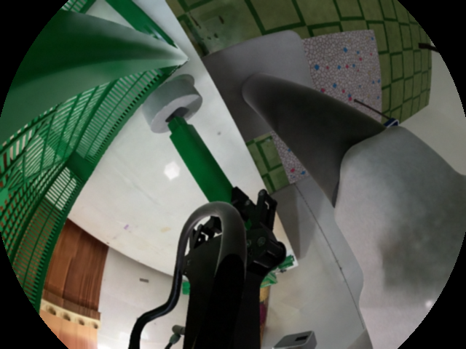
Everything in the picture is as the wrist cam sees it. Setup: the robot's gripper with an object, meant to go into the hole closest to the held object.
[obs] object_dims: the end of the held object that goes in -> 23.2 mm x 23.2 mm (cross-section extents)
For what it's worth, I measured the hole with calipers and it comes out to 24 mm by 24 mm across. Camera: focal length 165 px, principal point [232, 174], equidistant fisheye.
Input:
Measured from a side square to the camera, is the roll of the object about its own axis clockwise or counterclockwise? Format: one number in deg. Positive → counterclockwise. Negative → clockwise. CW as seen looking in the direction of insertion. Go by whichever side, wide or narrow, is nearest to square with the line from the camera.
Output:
+29
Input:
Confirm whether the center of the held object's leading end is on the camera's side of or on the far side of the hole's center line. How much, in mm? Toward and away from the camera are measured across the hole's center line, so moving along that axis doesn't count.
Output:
Unclear from this view: somewhere between 2.0 mm to the camera's side and 10.0 mm to the far side. A closer look or another angle would help.
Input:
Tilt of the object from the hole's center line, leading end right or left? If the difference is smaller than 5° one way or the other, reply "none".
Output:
none
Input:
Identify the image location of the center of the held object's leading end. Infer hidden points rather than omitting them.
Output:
[175, 121]
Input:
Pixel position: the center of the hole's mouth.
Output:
[177, 115]
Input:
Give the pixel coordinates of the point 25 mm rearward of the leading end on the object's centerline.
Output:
[186, 139]
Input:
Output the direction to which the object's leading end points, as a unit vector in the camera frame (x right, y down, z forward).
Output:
[-0.55, -0.84, 0.03]
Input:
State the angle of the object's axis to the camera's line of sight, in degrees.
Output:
62
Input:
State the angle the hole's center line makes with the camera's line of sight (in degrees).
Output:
66
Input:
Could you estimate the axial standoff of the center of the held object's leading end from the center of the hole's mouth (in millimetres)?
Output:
2.0
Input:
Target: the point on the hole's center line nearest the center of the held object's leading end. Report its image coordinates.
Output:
[178, 116]
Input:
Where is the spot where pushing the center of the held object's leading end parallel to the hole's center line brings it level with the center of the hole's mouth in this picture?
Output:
[174, 120]
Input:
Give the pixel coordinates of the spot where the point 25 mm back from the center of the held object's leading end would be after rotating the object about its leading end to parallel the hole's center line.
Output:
[187, 139]
